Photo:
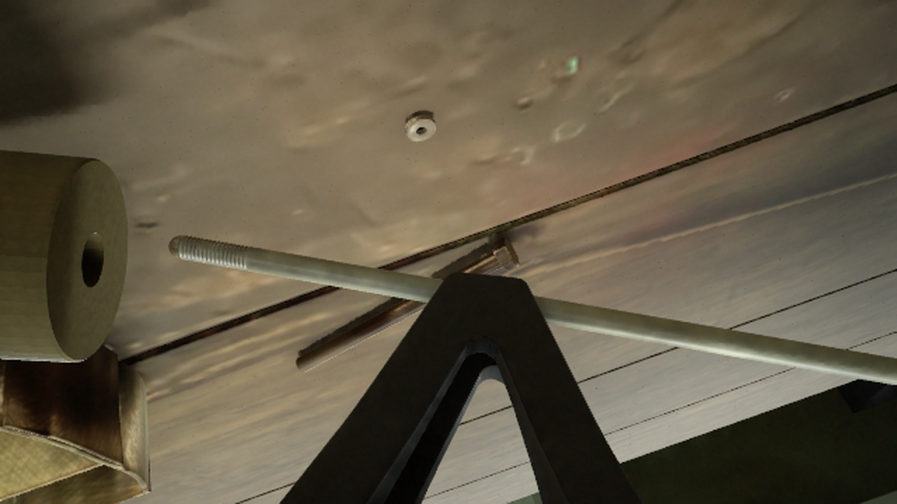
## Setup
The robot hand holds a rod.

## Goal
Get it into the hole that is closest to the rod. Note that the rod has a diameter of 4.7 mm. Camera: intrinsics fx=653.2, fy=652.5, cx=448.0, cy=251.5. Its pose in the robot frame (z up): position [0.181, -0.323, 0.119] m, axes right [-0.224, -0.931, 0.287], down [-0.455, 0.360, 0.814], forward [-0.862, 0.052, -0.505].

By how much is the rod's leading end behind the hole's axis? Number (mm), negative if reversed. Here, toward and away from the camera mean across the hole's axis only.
2
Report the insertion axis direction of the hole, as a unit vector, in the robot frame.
[0.38, 0.88, -0.27]
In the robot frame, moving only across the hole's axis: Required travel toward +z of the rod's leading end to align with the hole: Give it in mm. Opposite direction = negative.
4
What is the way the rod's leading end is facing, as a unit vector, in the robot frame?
[0.23, 0.86, -0.46]
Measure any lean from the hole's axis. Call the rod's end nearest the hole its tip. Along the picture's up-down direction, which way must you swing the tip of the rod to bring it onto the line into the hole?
Downward
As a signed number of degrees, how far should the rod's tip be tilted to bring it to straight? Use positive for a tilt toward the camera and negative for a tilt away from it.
+13°
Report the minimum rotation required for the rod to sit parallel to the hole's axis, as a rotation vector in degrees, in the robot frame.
[10, -7, -7]
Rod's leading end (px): (171, 245)
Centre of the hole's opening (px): (93, 260)
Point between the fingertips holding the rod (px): (493, 287)
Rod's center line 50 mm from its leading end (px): (425, 289)
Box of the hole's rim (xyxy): [81, 232, 103, 287]
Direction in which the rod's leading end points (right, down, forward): [-0.98, -0.17, 0.08]
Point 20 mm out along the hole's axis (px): (205, 267)
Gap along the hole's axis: 13 mm
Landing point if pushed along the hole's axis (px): (99, 239)
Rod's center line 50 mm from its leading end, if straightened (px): (428, 263)
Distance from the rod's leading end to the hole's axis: 5 mm
